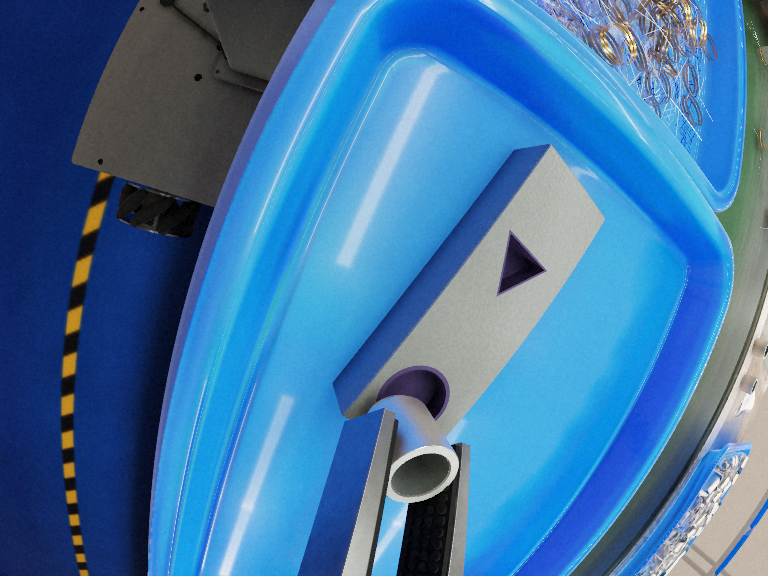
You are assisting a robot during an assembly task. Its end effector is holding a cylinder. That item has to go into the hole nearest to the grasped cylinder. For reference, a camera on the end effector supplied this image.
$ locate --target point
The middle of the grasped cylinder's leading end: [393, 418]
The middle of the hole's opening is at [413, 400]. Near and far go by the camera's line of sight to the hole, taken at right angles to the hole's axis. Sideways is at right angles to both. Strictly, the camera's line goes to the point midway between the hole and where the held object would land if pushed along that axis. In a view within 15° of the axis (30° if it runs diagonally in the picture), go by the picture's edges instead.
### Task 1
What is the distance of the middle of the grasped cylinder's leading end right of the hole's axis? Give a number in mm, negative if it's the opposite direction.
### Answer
-9.9
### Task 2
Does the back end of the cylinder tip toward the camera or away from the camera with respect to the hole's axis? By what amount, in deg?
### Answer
3 deg away
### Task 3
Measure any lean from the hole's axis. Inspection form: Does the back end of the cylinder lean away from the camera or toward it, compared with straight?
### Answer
The back end leans 3° away from the camera.
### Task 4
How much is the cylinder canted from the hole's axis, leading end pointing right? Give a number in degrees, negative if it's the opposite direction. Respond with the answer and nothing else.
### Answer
2
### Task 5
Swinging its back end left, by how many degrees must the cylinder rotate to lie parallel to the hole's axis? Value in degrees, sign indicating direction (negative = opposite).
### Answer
-2
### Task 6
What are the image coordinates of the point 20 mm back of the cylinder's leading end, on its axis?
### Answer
[410, 453]
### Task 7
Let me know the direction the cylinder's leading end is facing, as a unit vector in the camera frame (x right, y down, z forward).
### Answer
[-0.25, -0.29, 0.92]
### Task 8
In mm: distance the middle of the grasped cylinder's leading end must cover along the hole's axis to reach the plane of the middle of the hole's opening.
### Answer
3.8 mm
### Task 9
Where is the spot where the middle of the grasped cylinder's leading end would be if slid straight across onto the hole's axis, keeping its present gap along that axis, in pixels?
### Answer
[417, 405]
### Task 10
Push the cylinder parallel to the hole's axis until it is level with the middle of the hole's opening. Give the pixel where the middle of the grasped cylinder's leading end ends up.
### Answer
[390, 413]
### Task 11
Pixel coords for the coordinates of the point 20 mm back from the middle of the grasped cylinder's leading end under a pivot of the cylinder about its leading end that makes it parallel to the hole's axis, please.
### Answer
[410, 450]
